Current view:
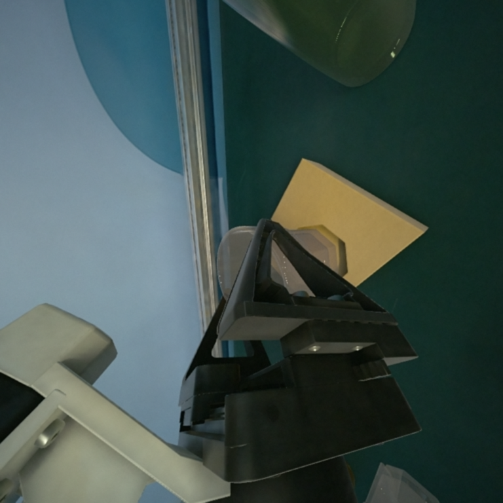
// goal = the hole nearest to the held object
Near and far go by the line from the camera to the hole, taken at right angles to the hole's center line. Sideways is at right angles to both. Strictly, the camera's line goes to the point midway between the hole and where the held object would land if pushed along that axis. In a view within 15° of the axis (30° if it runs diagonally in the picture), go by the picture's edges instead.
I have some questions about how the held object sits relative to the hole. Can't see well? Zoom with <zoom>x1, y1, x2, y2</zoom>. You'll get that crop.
<zoom>230, 190, 360, 320</zoom>
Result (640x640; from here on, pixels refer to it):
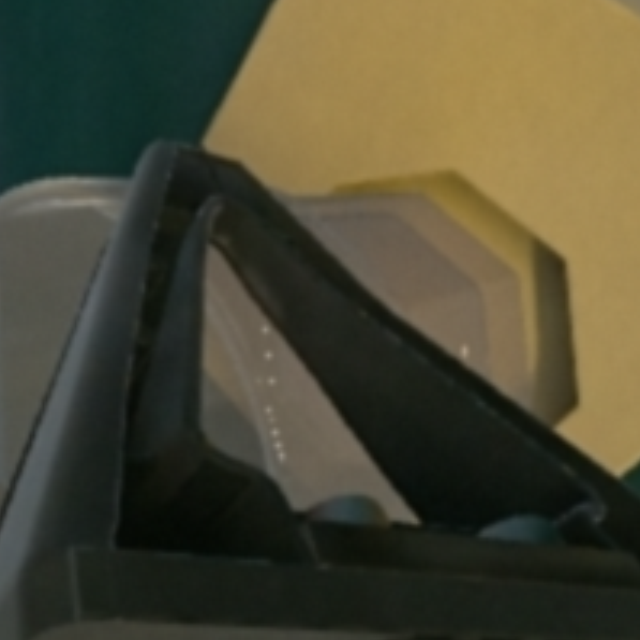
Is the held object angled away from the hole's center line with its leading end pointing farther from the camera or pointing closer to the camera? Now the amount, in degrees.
closer, 1°
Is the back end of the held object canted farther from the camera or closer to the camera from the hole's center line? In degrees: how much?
farther, 1°
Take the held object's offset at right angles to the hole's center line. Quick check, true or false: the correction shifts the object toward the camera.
True
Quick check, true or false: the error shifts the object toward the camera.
False
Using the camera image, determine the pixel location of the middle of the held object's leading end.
(385, 336)
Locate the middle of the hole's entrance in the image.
(407, 331)
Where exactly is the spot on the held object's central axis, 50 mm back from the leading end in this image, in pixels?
(240, 389)
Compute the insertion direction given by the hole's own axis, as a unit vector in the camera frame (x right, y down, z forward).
[0.75, -0.18, 0.64]
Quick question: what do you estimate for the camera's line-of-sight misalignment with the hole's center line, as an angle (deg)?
32°
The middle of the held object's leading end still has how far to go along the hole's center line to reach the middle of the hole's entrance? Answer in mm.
2.6 mm
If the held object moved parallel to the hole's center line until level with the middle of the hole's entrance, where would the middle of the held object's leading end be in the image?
(391, 333)
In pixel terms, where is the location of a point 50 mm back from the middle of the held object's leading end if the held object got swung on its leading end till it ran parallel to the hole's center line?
(242, 390)
